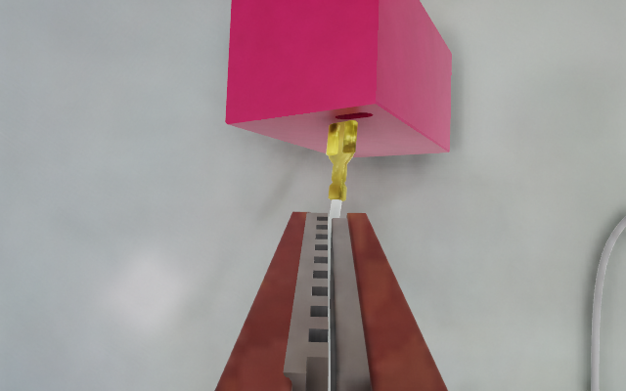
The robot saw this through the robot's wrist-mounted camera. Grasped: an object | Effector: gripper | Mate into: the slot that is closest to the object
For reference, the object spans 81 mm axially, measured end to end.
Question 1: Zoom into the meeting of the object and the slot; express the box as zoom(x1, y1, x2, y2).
zoom(270, 80, 440, 250)
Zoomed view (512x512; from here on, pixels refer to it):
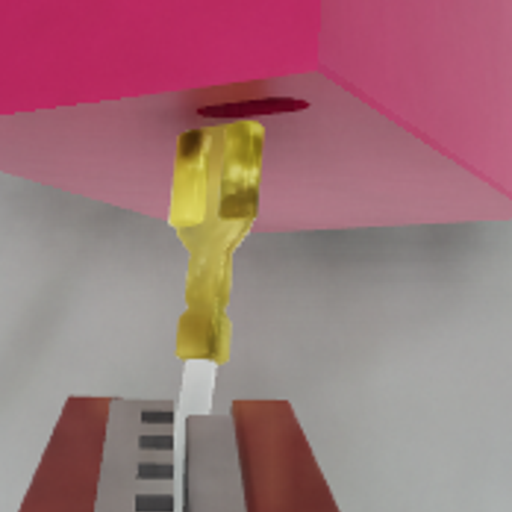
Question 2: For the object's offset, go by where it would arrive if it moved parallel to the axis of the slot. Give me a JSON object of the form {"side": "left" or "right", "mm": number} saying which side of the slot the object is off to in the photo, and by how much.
{"side": "left", "mm": 2}
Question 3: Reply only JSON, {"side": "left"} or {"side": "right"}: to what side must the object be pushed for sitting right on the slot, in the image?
{"side": "right"}
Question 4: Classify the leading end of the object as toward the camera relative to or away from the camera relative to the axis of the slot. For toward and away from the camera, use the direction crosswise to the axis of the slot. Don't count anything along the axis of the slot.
away
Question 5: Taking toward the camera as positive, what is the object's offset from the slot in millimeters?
-3 mm
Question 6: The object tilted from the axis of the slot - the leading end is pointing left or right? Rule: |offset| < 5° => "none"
none
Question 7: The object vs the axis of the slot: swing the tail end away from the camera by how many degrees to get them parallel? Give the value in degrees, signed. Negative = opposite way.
11.3
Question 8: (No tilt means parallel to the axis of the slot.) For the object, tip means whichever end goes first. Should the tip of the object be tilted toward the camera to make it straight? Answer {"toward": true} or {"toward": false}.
{"toward": true}
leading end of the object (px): (220, 124)
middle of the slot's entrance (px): (252, 108)
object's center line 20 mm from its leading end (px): (208, 383)
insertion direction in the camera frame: [0.04, -1.00, 0.04]
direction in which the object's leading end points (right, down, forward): [0.06, -0.97, 0.24]
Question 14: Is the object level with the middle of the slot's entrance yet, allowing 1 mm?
yes
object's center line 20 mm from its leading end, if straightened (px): (210, 389)
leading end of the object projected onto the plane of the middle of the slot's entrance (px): (220, 119)
